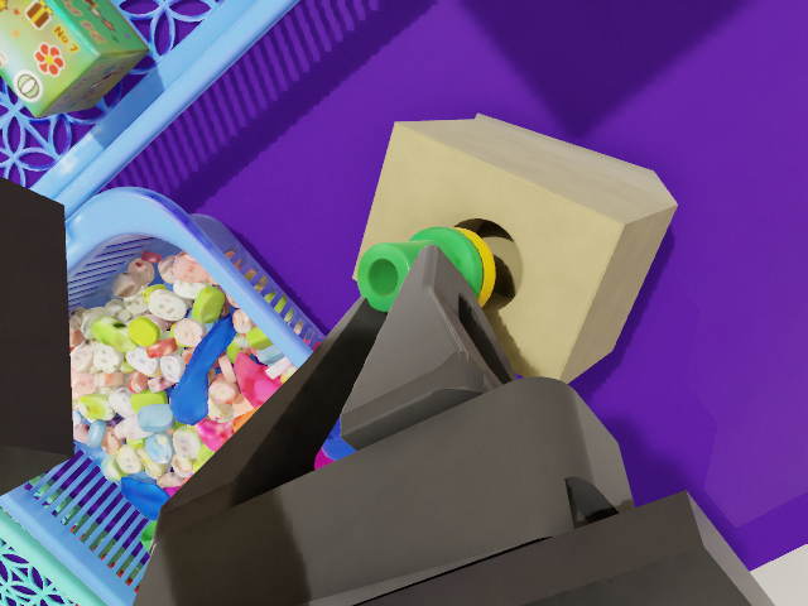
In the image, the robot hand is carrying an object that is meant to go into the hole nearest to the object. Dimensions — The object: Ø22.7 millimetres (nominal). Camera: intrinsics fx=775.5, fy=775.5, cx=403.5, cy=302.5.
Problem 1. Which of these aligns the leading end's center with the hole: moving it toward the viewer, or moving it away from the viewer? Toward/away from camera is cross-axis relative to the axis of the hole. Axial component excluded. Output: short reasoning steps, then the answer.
Leading end at (457, 272), hole at (479, 266)
Gap along the axis ≈ 6.9 mm
Pushed straight in, it lands at (470, 267)
Its miss has a component of 8.6 px away from the viewer
Scale that way ≈ 3.34 px/mm
Offset = 8.6 / 3.34 = 2.6 mm
Answer: Toward
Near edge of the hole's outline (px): (519, 252)
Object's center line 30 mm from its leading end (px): (386, 277)
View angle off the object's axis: 31°
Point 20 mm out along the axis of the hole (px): (437, 280)
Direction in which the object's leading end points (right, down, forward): [0.58, -0.07, 0.81]
